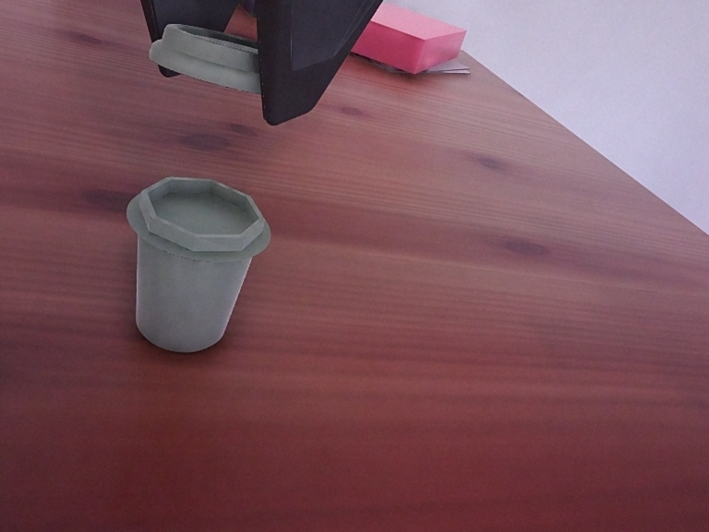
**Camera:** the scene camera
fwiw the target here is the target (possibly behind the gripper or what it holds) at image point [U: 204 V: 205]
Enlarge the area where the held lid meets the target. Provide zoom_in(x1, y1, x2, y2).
zoom_in(120, 0, 420, 300)
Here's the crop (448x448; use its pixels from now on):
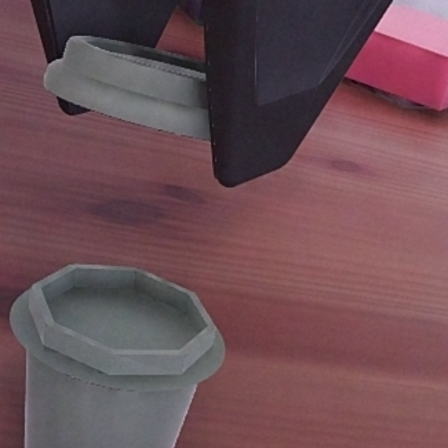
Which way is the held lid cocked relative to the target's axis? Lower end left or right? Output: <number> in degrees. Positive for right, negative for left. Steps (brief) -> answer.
Lower end at x=169, y=113
10 mm back along its center line: x=181, y=44
If it were straight, that would be at x=182, y=46
The difference has a component of 1.7 px left
At about 7.15 px/mm, that's 1.7 / 7.15 = 0.2 mm
Its top leans asin(0.2 / 10) = 1° that way, so its lower end points right
Final answer: 1
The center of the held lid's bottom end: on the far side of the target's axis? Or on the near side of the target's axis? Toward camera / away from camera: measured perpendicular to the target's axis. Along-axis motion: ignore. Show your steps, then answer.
Lower end at x=169, y=113, target at x=126, y=307
Gap along the axis ≈ 32.8 mm
Pushed straight on, it lands at x=131, y=301
Its miss has a component of 6.4 px to the far side
Scale that way ≈ 2.89 px/mm
Offset = 6.4 / 2.89 = 2.2 mm
Final answer: far side
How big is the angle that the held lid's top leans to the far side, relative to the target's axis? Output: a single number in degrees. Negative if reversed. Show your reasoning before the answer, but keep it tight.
If it were straight, the held lid would be seen about 73° from end-on
It's seen about 82° from end-on
Its top leans 82 - 73 = 9° to the far side, so its lower end points to the near side
Final answer: 9
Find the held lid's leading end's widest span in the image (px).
250 px
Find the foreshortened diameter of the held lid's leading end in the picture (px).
34 px
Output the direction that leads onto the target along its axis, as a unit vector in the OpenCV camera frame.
[-0.30, 0.81, 0.51]
